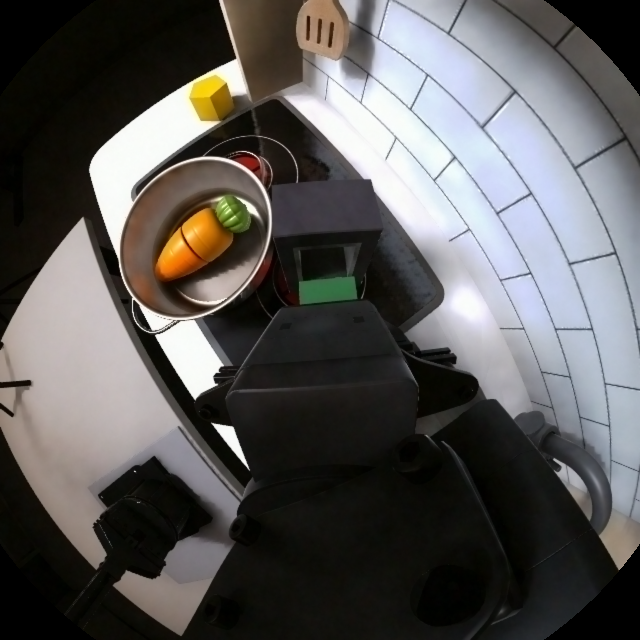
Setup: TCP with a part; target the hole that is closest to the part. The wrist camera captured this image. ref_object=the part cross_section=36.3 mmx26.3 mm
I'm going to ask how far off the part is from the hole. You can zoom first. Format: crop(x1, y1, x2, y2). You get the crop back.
crop(280, 210, 400, 330)
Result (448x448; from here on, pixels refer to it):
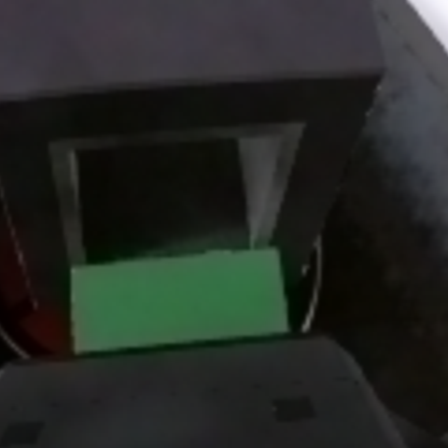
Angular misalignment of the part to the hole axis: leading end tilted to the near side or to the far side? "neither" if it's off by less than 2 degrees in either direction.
Far side
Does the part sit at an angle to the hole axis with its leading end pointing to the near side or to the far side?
Far side
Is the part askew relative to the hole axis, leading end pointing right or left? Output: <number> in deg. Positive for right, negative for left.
1
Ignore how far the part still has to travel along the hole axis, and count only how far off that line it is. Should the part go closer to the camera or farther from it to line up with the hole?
Closer
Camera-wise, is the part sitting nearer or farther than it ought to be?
farther
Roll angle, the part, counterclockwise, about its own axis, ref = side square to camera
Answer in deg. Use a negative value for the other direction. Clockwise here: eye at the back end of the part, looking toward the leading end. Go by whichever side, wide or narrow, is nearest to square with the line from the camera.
1
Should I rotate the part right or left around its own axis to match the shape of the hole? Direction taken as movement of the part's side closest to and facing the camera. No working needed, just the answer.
Right
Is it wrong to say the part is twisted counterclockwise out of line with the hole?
No
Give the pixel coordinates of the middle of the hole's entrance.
[172, 205]
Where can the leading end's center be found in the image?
[183, 321]
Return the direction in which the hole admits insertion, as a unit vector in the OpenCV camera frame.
[-0.10, -0.97, 0.23]
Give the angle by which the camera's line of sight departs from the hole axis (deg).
65 degrees
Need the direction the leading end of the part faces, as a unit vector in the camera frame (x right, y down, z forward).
[-0.06, -0.92, 0.38]
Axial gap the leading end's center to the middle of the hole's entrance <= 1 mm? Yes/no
No
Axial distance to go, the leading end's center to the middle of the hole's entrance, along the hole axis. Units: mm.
16.2 mm
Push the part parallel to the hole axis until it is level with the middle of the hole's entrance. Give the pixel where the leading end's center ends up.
[171, 218]
